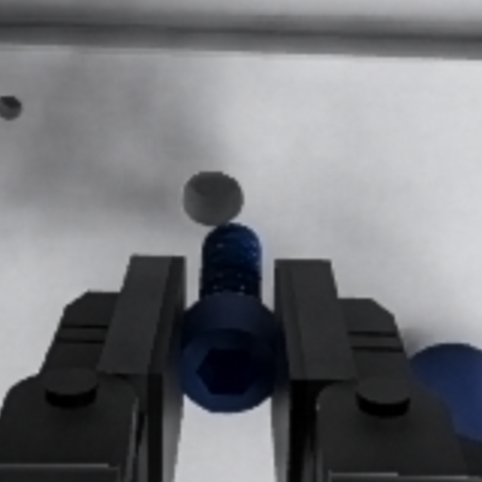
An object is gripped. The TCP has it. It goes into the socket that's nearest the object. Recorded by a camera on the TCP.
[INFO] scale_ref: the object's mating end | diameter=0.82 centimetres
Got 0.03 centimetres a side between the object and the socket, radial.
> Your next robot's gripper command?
Shift the object 3 mm left and 3 mm toward the camera. Then slide it straight in.
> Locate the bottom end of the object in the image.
(231, 247)
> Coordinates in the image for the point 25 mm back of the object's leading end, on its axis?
(228, 356)
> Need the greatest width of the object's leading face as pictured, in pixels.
60 px
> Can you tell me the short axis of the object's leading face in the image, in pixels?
50 px
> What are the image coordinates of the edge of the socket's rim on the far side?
(211, 226)
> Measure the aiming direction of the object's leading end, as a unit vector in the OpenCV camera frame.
[0.03, -0.43, 0.90]
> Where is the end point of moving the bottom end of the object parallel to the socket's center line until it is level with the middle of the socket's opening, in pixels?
(232, 216)
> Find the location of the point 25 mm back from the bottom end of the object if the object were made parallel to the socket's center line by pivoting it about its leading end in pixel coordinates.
(229, 353)
